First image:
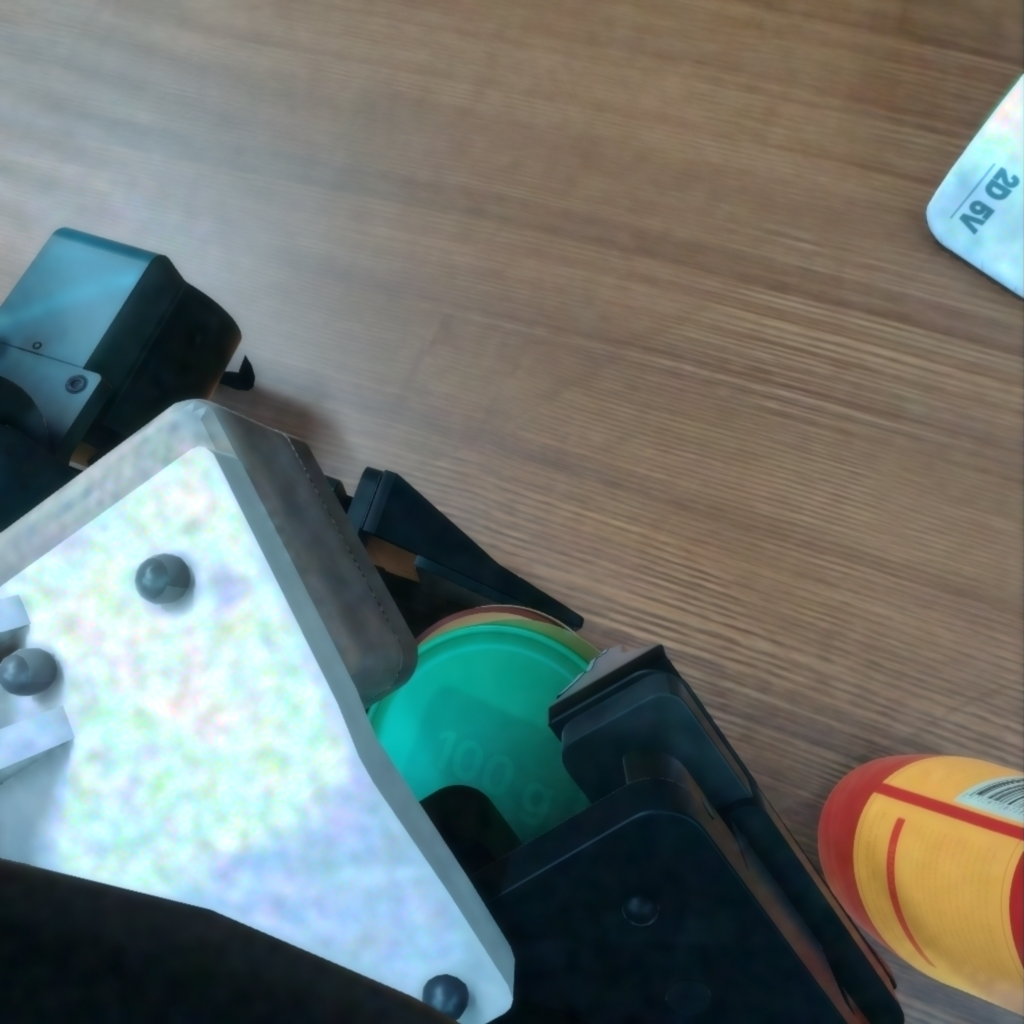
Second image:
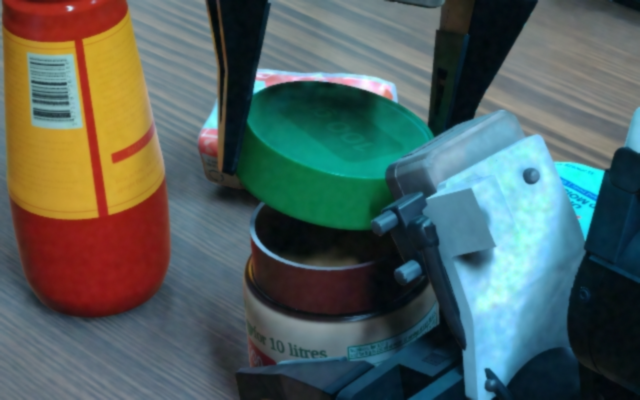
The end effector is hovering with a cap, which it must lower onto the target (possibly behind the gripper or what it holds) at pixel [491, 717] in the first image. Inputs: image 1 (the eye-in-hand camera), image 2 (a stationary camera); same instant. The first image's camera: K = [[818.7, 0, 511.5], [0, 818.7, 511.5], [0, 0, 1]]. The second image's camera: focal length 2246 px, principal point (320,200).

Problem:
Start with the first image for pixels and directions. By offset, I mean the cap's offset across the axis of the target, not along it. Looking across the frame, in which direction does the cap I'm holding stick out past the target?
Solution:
To the right.
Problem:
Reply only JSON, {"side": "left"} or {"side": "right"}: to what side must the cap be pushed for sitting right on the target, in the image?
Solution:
{"side": "left"}
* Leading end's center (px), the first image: (515,756)
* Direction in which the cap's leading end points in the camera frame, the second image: [-0.20, 0.85, 0.49]
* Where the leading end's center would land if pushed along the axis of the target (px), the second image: (331,202)
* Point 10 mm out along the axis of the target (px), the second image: (334,195)
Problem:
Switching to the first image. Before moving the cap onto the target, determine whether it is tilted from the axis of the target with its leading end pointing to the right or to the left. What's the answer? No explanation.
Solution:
Right
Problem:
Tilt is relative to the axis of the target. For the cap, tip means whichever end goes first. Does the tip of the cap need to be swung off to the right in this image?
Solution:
No.
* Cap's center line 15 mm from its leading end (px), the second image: (338,139)
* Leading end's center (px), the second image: (329,177)
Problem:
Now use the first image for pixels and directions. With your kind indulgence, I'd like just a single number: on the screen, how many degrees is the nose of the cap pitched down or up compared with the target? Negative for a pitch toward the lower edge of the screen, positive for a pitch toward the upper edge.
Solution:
+8.5°
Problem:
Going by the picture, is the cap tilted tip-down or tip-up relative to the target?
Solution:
tip-up
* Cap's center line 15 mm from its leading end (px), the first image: (497,769)
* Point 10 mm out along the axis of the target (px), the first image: (488,717)
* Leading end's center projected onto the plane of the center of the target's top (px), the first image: (517,755)
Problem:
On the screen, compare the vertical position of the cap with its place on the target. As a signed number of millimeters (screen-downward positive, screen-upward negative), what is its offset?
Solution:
+9.4 mm
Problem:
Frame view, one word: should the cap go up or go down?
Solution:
up
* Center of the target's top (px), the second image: (336,220)
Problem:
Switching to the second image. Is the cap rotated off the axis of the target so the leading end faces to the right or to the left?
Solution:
Left
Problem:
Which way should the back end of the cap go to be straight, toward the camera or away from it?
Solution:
Toward the camera, by 1.8°.
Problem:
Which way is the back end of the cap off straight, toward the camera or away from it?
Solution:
Away from the camera, by 1.8°.
